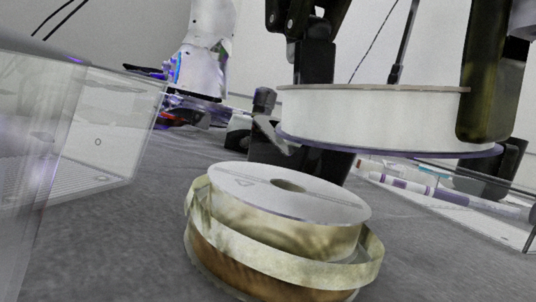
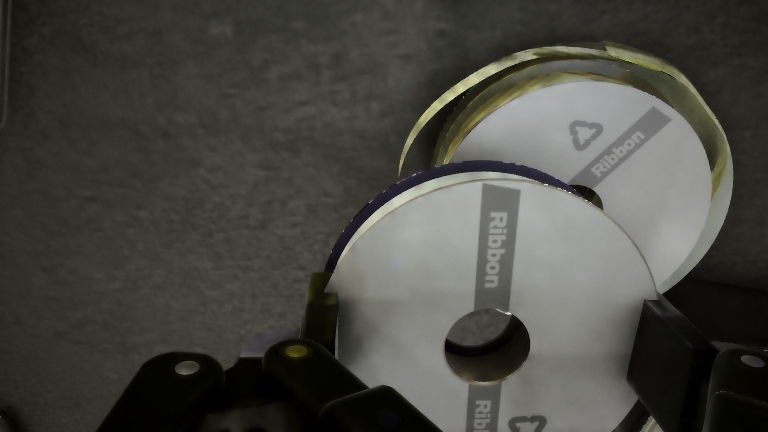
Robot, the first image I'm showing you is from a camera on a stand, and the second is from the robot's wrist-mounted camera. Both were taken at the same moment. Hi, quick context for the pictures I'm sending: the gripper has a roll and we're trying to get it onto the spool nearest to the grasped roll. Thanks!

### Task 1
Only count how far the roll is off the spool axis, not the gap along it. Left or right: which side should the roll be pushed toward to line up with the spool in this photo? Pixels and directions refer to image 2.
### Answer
right
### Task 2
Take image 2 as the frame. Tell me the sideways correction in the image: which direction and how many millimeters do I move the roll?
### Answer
Right, 34 mm
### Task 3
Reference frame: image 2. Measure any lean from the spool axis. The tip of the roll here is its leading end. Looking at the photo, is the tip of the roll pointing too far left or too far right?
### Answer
It's pointing too far left.
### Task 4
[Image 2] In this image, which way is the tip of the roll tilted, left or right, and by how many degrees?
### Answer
Left, 7.5 degrees
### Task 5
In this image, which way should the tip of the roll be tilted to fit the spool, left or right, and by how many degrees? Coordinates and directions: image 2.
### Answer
Right, 7.5 degrees
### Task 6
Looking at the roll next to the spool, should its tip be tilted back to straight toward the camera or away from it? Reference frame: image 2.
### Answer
Its tip should be tilted back toward the camera.
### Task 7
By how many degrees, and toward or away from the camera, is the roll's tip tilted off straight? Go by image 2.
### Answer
8.7 degrees, away from the camera.
